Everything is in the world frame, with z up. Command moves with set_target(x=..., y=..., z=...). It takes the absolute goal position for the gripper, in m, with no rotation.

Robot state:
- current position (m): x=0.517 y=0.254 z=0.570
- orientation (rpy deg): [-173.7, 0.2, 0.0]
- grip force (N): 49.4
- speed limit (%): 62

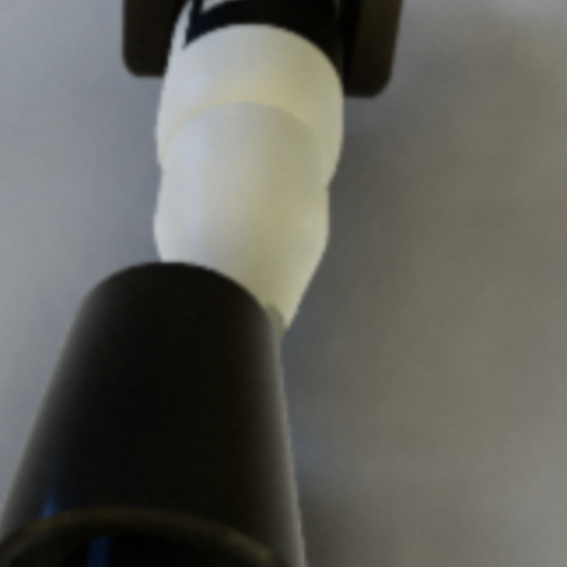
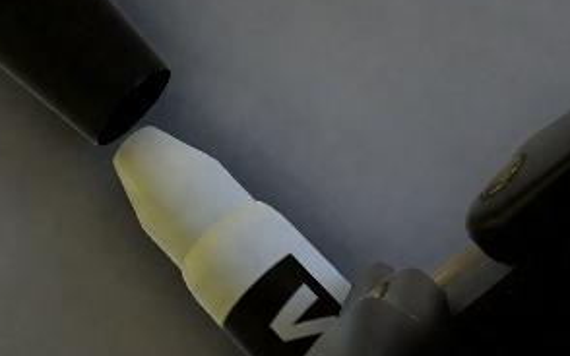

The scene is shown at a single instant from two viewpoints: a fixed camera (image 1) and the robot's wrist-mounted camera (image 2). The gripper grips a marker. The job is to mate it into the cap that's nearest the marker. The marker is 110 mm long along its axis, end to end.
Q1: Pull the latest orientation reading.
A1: [-173.7, 0.2, 0.0]
